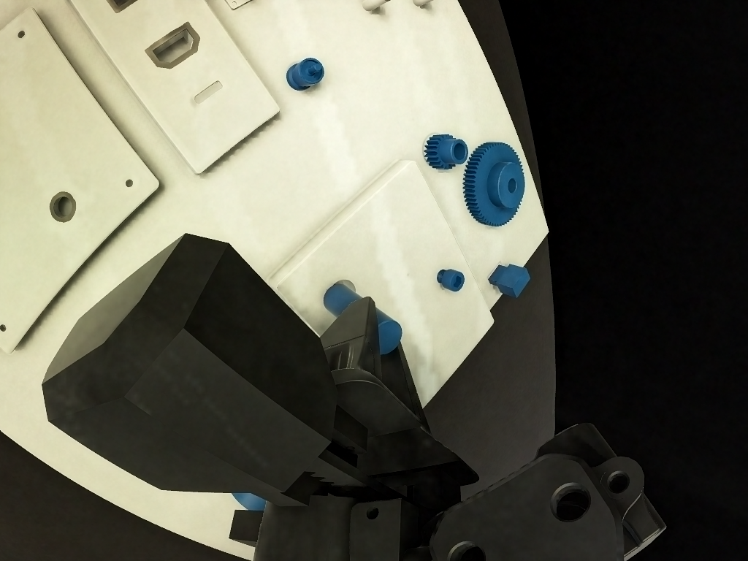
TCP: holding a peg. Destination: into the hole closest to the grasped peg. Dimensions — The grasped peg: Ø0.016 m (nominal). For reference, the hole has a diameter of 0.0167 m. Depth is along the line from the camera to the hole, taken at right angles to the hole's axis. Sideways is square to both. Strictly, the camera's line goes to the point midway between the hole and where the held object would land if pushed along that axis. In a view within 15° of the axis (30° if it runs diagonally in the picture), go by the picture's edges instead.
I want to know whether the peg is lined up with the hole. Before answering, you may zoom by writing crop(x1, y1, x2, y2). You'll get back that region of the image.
crop(270, 220, 420, 370)
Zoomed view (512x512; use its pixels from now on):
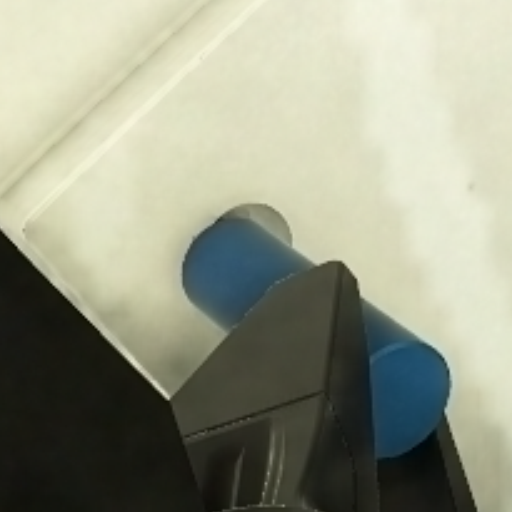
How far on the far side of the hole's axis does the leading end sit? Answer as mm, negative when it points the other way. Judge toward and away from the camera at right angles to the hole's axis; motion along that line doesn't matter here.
-5
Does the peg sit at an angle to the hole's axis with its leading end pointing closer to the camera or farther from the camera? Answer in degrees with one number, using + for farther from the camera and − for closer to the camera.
1
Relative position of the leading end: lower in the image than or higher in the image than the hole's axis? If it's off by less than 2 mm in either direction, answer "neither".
lower
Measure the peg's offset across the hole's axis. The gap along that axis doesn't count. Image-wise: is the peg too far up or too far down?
Too far down
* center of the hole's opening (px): [247, 255]
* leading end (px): [228, 266]
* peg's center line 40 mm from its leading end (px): [361, 373]
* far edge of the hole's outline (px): [285, 277]
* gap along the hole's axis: 4 mm
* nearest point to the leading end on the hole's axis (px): [261, 263]
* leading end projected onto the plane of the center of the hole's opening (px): [214, 258]
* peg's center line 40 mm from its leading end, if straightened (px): [379, 352]
